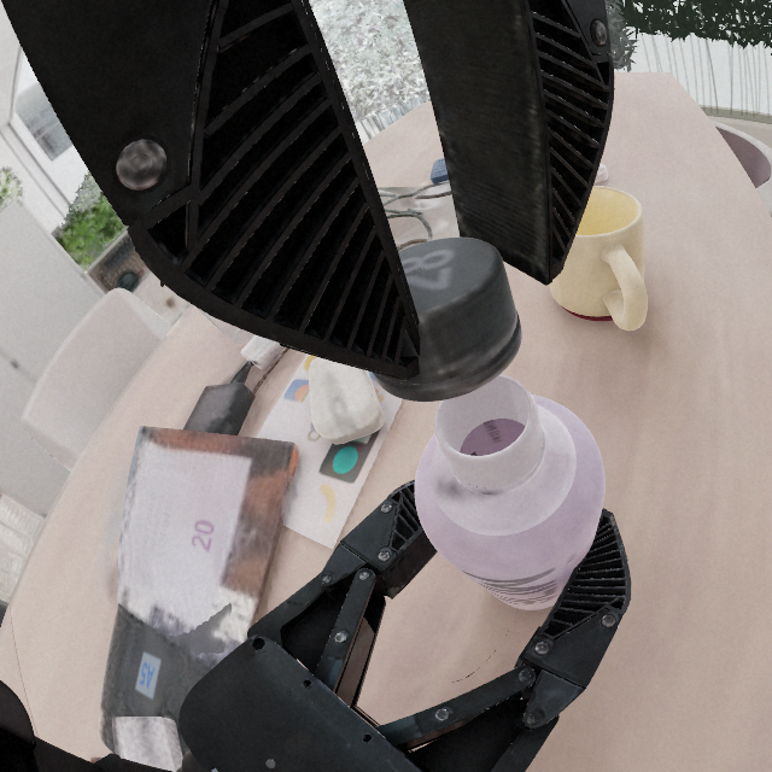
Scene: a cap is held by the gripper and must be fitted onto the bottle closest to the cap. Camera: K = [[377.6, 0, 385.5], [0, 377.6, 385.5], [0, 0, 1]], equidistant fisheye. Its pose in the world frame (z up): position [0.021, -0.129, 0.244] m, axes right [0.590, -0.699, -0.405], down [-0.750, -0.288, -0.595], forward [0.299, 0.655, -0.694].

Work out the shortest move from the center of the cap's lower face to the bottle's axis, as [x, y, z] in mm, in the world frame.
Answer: [-1.3, -4.3, 0.0]
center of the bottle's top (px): (483, 414)
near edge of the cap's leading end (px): (466, 396)

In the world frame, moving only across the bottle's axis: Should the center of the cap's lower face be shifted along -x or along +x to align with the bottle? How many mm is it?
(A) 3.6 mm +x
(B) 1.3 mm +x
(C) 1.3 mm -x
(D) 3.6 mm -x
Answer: C
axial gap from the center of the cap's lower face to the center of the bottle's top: 20.5 mm
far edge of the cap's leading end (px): (430, 310)
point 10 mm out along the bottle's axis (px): (473, 388)

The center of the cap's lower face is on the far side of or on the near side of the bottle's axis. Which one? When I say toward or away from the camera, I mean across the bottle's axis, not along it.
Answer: far side

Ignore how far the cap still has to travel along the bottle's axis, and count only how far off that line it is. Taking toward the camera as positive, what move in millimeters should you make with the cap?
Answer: 4.1 mm

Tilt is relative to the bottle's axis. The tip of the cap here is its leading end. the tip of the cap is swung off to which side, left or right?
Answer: left

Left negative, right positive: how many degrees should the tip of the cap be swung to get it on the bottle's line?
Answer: 3.3°

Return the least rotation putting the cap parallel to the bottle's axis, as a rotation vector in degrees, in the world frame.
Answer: [3, -7, 0]
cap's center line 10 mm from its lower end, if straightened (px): (429, 309)
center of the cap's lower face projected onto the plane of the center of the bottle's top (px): (470, 404)

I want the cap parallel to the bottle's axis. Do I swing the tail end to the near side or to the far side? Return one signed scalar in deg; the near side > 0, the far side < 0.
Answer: 7.2

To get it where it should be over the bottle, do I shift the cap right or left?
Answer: right
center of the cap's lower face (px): (446, 346)
